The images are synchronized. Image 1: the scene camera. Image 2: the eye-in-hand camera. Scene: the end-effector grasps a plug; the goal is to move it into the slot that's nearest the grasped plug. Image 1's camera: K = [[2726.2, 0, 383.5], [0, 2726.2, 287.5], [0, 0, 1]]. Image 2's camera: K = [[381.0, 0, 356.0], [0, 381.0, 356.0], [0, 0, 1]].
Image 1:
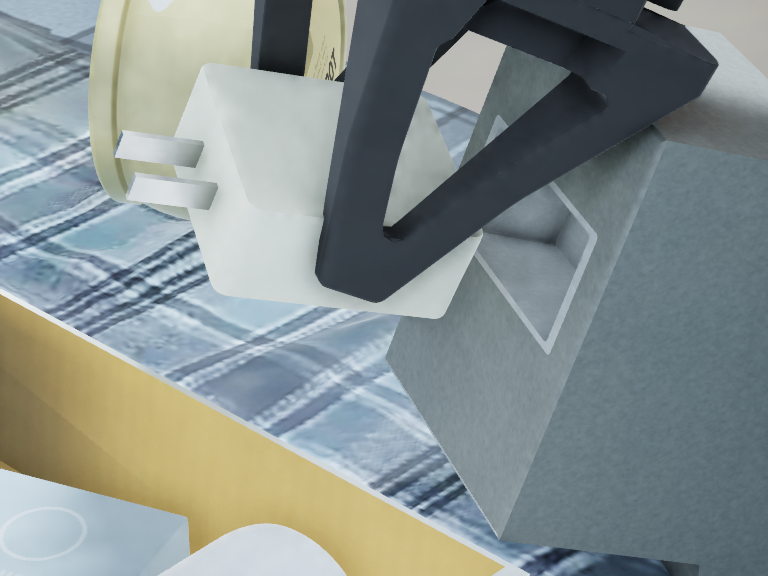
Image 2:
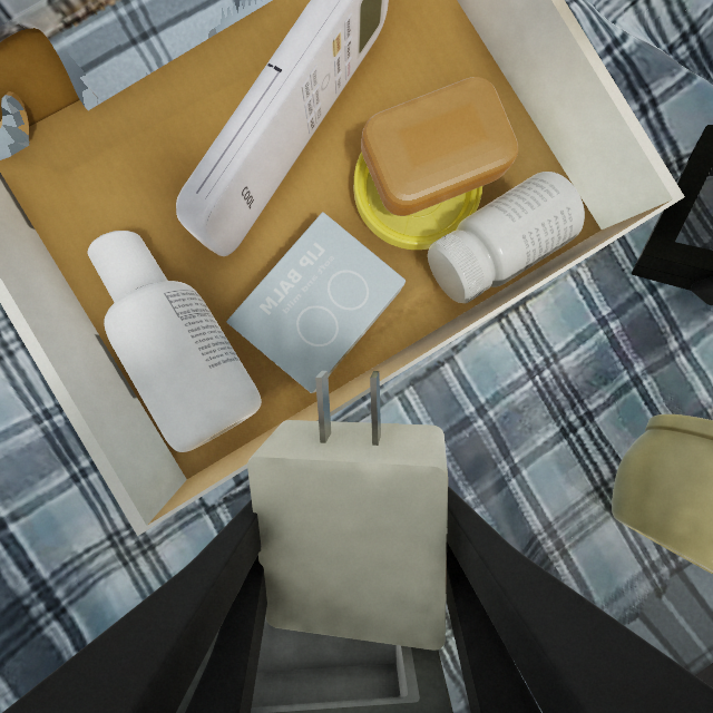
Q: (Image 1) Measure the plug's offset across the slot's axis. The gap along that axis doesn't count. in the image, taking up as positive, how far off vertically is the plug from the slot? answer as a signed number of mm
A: +2.0 mm
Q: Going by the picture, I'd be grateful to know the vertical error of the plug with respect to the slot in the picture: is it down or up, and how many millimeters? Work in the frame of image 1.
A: Up, 2.0 mm
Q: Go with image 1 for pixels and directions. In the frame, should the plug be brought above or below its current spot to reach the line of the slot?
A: Below
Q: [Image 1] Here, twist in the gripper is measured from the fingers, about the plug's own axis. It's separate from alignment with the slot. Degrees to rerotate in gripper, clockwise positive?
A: -11°
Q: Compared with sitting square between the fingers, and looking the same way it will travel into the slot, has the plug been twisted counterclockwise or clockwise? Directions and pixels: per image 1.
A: clockwise
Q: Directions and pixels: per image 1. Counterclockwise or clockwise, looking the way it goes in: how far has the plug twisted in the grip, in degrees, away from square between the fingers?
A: clockwise, 11 degrees
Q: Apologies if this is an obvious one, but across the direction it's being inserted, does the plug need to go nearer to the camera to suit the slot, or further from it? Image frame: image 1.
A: nearer
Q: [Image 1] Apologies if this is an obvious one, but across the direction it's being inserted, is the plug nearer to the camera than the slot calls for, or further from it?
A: further
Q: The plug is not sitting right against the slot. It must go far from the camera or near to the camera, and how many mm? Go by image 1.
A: Near to the camera, by 12.9 mm.
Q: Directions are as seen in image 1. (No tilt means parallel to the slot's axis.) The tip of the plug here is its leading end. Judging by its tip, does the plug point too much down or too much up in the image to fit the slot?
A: up
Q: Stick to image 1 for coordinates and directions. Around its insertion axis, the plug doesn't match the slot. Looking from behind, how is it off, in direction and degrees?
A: Clockwise by 12°
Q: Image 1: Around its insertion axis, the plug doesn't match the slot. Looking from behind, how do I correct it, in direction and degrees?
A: Counter-clockwise by 12°
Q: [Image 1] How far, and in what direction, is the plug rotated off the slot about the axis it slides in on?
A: 12 degrees clockwise
